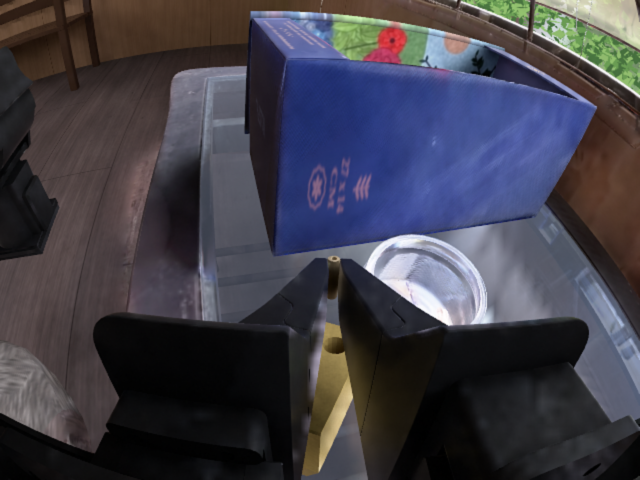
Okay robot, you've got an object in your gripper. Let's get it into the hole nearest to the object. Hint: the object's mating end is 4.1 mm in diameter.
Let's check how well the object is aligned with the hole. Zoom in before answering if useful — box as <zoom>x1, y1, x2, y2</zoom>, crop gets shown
<zoom>280, 240, 420, 380</zoom>
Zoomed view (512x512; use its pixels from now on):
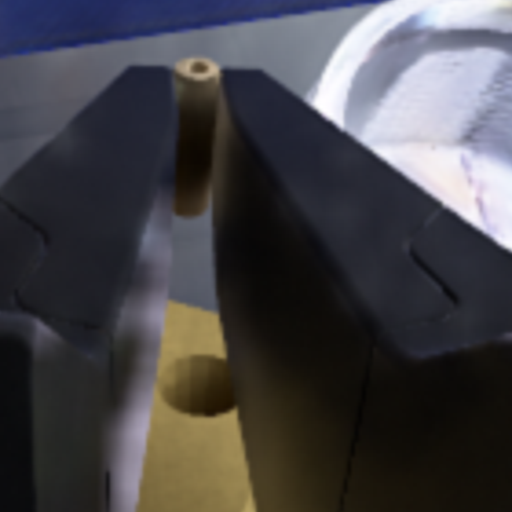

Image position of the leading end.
[187, 206]

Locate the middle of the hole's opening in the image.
[202, 385]

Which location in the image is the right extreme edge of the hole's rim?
[248, 387]

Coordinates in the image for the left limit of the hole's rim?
[157, 382]

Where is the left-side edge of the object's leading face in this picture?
[165, 205]

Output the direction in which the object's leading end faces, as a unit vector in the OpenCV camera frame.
[-0.04, 0.89, 0.46]

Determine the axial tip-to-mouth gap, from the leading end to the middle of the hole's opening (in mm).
18.2

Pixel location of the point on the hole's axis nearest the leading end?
[212, 244]

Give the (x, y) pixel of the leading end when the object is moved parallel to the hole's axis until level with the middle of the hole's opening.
[180, 345]

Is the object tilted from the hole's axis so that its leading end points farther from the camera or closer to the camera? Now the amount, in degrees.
1° farther

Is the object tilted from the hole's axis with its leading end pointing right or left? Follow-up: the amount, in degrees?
1° left

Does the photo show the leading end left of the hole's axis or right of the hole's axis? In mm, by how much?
2.5 mm left

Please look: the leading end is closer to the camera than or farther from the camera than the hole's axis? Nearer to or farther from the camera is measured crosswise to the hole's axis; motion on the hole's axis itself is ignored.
farther

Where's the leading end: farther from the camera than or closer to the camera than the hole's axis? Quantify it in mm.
5.7 mm farther
